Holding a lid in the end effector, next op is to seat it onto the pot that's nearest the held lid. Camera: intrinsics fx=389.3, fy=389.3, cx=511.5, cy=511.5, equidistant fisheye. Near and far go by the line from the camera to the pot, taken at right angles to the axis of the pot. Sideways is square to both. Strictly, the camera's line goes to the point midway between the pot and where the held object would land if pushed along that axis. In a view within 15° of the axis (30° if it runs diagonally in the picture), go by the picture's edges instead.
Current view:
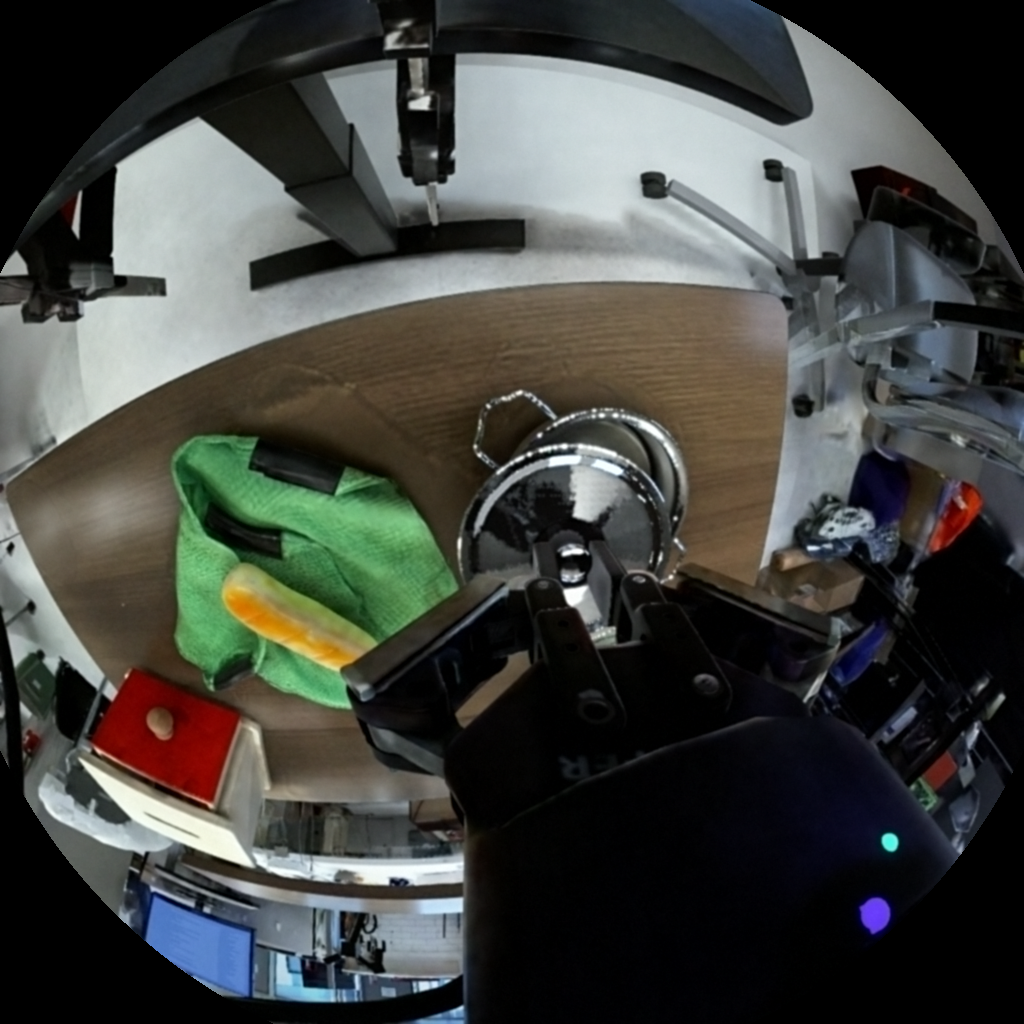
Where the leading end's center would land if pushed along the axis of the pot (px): [560, 539]
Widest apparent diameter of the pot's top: 207 px
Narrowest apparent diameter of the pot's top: 174 px
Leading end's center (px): [568, 552]
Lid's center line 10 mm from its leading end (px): [572, 562]
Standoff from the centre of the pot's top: 12.6 mm
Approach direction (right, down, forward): [-0.16, -0.43, 0.89]
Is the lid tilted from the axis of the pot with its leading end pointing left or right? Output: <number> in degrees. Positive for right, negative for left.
2
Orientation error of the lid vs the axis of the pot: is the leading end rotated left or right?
Right
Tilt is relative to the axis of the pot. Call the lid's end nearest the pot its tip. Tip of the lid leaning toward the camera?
No
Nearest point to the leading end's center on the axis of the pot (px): [611, 525]
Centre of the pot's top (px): [601, 513]
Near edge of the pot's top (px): [546, 428]
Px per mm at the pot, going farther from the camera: 1.7
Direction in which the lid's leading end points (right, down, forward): [-0.02, -0.30, 0.95]
